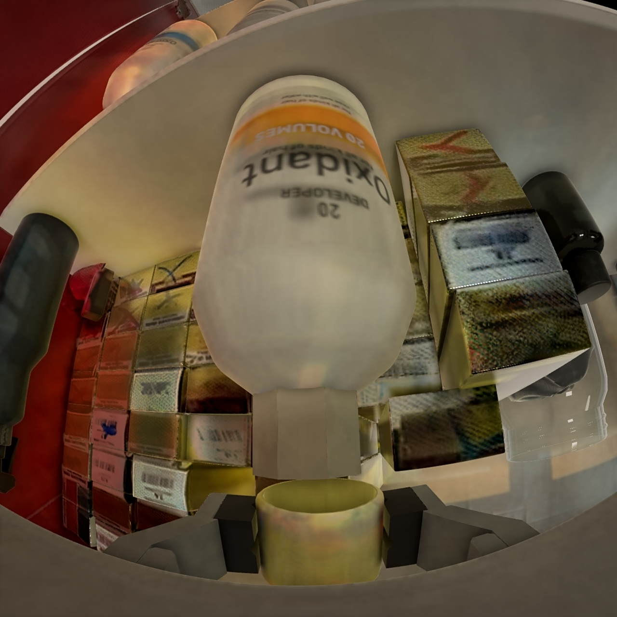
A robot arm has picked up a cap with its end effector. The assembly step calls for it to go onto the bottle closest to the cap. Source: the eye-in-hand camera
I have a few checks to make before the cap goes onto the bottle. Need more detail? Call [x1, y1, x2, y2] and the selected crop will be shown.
[180, 387, 410, 617]
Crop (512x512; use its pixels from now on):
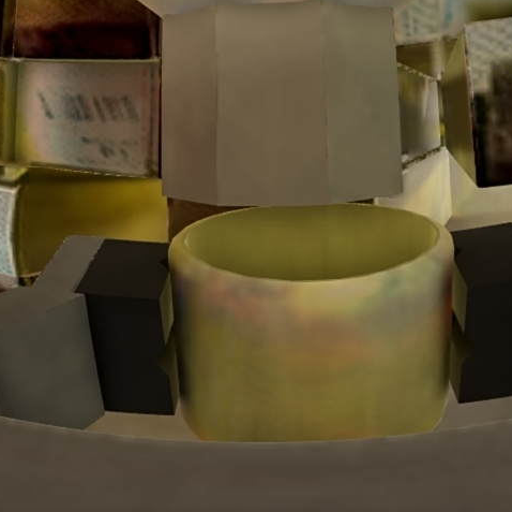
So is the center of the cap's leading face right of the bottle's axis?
yes
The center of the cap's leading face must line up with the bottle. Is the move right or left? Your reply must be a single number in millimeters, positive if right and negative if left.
-2.9
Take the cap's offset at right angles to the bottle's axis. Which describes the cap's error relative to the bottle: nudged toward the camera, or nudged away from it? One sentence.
It's nudged away from the camera.
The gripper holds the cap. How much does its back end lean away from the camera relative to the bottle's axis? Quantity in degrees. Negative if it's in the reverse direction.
+9.4
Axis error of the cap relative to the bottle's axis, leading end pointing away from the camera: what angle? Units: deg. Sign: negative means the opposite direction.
-9.4
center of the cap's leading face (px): (310, 235)
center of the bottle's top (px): (285, 193)
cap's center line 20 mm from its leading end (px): (313, 374)
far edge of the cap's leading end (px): (307, 199)
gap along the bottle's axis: 5.7 mm
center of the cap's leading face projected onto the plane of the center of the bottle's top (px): (309, 190)
